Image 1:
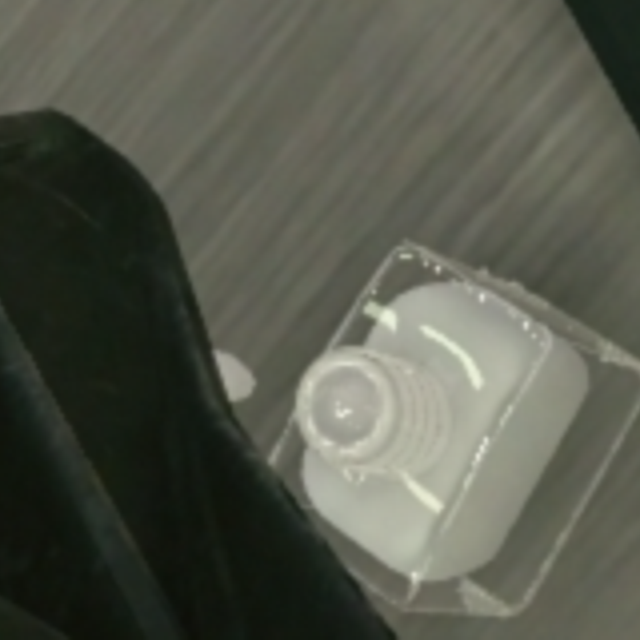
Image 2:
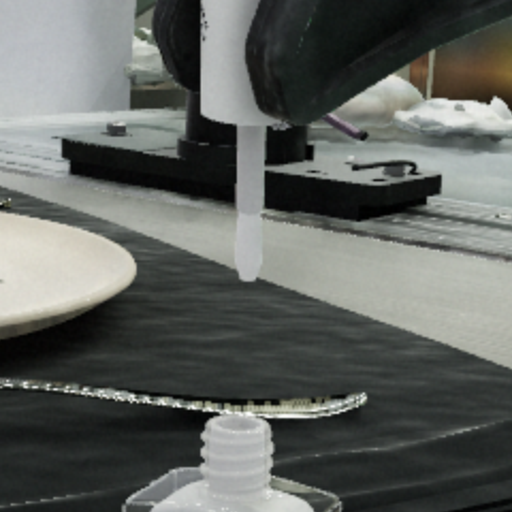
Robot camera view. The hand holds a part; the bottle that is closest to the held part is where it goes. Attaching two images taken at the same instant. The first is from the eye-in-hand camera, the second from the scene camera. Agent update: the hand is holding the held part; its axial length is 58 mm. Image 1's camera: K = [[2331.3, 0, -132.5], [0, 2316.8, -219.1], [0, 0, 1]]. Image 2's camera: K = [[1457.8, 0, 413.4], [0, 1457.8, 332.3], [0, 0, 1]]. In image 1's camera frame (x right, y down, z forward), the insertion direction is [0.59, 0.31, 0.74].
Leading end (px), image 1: [244, 384]
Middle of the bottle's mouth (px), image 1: [342, 405]
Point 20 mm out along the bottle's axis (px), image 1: [244, 381]
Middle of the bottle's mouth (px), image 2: [238, 423]
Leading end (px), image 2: [248, 278]
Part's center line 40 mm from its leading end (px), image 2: [253, 30]
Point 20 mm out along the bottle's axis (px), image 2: [244, 304]
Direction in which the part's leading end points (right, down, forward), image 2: [-0.06, 0.93, 0.36]
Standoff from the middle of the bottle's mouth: 23.7 mm
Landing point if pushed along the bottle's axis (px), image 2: [241, 419]
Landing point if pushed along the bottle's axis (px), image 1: [362, 413]
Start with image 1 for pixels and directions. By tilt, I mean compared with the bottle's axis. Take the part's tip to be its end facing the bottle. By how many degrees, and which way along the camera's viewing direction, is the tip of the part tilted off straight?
7.6° toward the camera
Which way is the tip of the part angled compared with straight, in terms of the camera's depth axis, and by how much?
Toward the camera, 7.6°
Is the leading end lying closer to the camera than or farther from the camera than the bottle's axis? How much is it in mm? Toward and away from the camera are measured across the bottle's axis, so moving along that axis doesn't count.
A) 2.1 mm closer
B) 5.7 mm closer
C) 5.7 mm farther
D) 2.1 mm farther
A
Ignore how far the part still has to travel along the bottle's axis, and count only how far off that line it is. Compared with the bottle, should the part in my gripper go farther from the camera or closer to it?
It should go farther from the camera.
